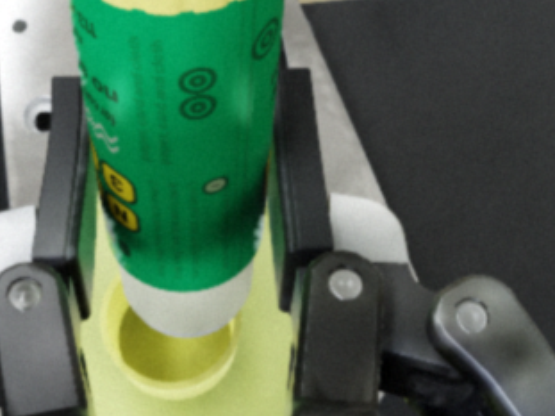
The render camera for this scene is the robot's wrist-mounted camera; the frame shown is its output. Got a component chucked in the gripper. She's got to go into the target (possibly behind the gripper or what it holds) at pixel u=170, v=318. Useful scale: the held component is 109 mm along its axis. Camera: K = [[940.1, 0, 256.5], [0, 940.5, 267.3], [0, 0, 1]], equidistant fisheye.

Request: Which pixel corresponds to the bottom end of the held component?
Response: (187, 286)
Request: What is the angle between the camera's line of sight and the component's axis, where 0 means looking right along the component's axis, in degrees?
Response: 29
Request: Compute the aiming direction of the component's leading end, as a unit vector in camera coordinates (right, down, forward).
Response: [-0.04, 0.50, 0.86]
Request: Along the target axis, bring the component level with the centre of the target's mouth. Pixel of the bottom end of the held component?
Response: (188, 292)
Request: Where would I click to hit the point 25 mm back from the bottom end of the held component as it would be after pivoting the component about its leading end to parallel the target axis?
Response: (184, 258)
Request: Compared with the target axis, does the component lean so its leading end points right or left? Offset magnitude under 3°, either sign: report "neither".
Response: neither
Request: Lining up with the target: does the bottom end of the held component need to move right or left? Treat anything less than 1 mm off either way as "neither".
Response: left
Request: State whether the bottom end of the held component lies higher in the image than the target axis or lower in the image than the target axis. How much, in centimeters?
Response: 0.6 cm higher
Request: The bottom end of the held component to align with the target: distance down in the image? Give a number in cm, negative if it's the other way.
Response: +0.6
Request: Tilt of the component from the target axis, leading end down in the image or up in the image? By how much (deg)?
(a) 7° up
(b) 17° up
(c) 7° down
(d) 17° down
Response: d
